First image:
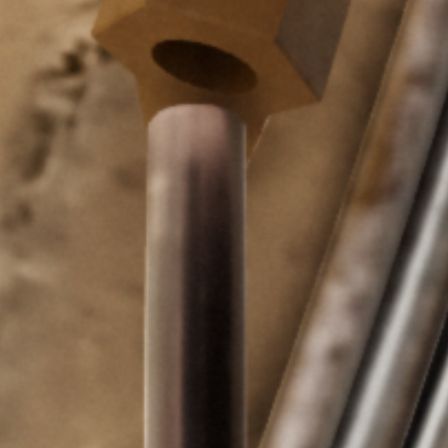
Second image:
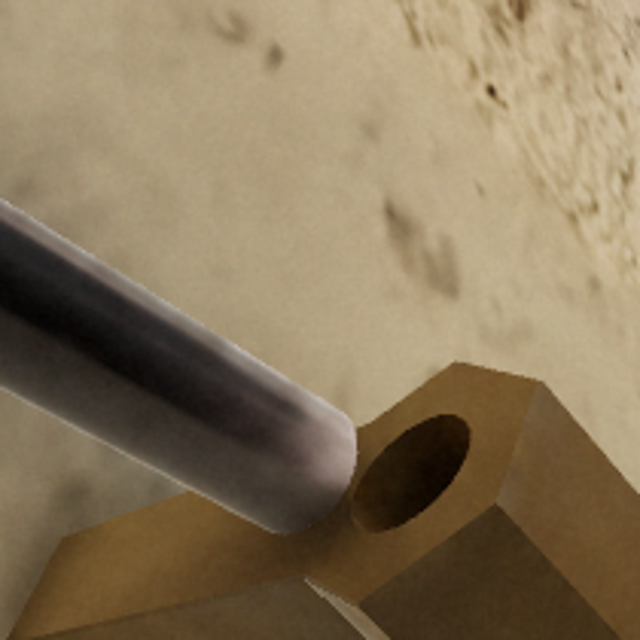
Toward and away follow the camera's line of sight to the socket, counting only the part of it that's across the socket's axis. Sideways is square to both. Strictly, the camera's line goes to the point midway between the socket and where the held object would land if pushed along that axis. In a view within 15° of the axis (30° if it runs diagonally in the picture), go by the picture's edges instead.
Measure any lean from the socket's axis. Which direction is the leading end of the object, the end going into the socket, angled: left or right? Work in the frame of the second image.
right
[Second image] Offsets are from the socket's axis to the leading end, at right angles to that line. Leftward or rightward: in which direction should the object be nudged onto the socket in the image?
Rightward
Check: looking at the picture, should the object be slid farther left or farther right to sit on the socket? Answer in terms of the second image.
Farther right
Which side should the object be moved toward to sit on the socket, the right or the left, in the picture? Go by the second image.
right
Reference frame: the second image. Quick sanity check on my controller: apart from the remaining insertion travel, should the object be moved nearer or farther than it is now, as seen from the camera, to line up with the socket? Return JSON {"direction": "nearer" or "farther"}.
{"direction": "nearer"}
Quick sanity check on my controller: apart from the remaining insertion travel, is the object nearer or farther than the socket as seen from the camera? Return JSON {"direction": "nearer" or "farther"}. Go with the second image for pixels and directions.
{"direction": "farther"}
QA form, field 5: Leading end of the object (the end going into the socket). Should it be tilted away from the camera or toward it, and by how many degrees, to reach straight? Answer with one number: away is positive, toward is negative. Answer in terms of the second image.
-12°
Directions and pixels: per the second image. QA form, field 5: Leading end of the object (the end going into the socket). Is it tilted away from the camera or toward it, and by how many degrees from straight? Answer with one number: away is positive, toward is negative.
12°
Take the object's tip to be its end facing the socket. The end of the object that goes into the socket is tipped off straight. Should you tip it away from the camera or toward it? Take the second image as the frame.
toward
